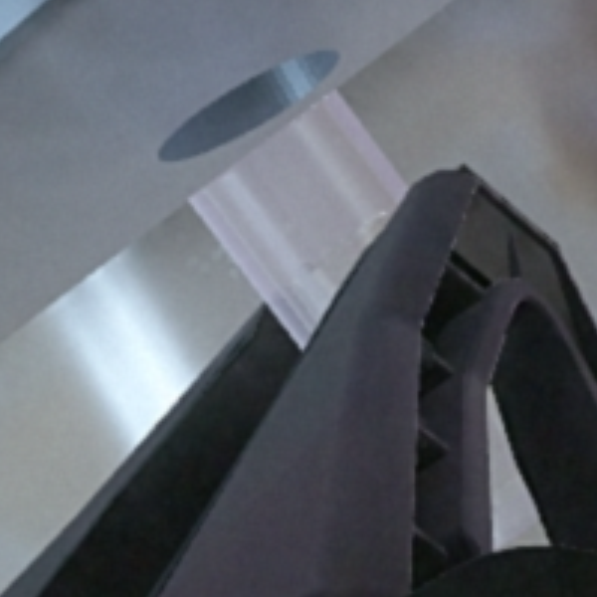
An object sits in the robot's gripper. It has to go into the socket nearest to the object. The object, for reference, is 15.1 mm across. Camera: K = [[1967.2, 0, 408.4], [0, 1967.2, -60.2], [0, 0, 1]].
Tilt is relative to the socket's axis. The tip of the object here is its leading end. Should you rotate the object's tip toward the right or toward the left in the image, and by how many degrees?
Toward the right, 6°
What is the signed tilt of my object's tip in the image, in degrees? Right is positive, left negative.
-6°
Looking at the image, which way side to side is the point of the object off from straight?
Left
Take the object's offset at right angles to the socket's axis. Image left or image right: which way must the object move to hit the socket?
Image right
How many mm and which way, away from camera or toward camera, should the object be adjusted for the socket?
3.9 mm toward the camera.
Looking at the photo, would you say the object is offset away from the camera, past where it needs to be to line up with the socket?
Yes
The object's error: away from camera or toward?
Away from the camera.
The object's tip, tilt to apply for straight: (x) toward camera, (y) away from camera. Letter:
y
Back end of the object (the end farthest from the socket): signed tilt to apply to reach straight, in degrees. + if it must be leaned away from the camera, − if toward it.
-12°
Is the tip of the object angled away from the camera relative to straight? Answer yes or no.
no
